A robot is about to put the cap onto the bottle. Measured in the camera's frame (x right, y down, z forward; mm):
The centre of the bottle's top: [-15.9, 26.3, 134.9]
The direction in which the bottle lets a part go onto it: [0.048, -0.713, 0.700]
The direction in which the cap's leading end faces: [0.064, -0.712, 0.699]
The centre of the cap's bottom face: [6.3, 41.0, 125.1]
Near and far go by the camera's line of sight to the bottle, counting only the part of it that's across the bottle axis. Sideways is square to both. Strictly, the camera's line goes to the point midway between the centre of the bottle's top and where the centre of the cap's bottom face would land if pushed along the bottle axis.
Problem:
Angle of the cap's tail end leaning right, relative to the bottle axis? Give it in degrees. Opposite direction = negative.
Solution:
-1
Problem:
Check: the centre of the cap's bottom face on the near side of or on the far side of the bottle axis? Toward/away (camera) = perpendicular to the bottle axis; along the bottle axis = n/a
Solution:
far side
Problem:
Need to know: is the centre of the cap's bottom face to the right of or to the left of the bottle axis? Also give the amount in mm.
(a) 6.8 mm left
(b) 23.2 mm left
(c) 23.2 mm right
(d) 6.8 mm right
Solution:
c
